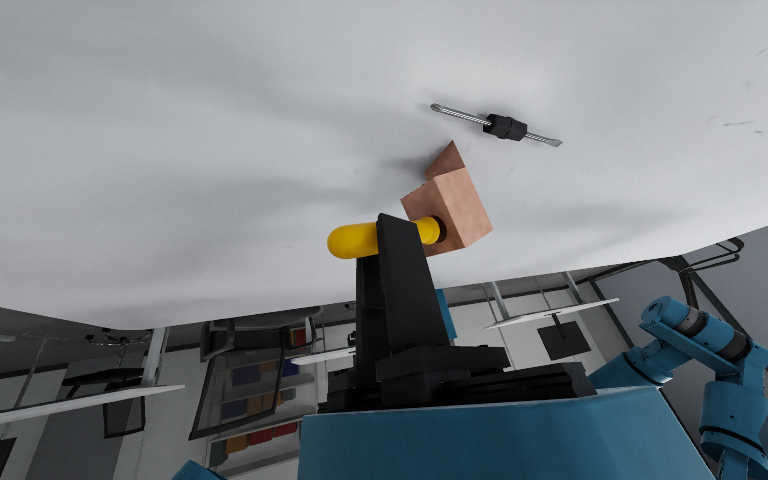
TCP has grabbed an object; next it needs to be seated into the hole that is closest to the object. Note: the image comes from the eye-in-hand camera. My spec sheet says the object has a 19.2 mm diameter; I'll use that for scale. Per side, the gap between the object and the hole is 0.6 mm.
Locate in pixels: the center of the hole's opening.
(434, 229)
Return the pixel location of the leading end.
(429, 230)
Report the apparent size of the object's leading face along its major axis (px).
28
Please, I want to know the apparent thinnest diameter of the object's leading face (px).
22
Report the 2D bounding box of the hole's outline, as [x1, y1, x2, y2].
[423, 215, 447, 242]
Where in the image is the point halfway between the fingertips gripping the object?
(385, 234)
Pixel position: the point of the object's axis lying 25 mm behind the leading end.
(403, 233)
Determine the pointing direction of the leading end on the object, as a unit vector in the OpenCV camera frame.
[0.76, -0.12, 0.64]
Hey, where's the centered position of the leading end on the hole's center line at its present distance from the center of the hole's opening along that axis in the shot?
(431, 230)
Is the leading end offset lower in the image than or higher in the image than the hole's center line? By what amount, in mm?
1 mm higher
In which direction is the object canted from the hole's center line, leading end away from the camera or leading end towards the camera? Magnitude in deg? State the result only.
8 deg away
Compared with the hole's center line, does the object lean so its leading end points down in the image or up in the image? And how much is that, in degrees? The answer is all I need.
12 deg down
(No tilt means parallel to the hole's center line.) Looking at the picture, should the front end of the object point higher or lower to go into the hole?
higher
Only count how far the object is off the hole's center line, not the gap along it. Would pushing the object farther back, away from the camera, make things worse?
Yes
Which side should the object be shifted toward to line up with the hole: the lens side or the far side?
the lens side
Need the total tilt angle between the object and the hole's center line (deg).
14
